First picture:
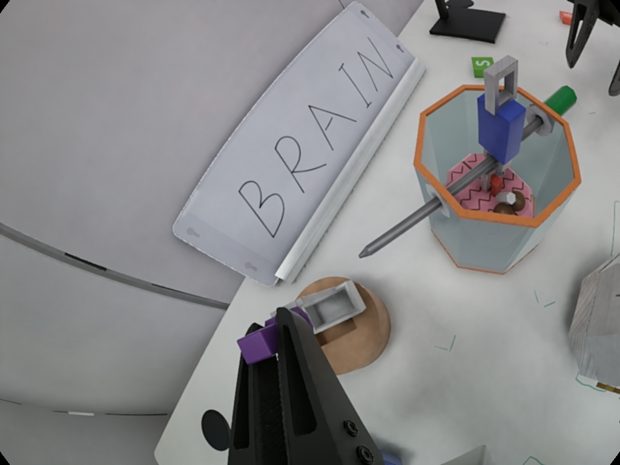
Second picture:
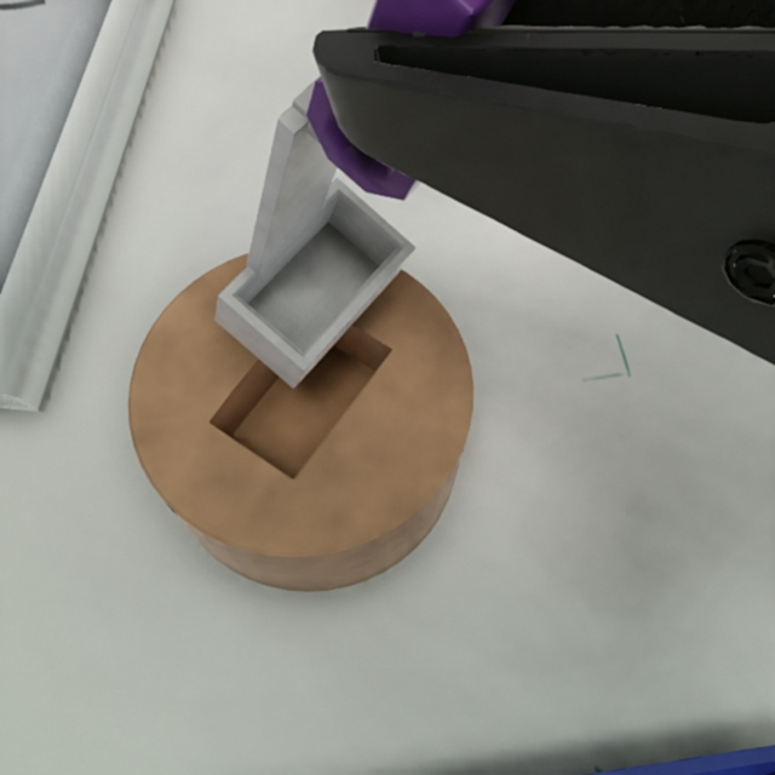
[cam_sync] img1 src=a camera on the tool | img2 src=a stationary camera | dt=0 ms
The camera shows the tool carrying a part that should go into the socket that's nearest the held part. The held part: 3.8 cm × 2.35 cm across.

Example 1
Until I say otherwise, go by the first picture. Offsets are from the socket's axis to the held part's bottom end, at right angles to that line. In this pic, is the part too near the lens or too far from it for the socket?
Too near

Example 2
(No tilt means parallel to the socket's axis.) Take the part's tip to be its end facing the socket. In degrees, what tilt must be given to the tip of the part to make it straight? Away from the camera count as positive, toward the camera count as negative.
-10°

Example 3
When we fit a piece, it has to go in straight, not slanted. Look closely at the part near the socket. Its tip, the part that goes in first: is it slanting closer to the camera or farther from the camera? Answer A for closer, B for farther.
B

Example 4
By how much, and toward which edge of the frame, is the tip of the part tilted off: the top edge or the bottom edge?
15° toward the top edge

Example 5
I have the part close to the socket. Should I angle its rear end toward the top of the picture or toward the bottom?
Top

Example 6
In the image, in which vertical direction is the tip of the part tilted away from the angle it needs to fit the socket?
Up

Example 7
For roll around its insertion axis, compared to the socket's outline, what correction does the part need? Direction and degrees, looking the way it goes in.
Counterclockwise 3°

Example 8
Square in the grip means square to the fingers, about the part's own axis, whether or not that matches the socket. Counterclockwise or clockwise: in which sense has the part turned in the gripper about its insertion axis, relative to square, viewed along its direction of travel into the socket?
Clockwise

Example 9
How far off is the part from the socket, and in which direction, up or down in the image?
16 mm up

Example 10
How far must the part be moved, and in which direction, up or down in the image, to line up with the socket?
16 mm down

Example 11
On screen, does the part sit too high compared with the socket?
Yes
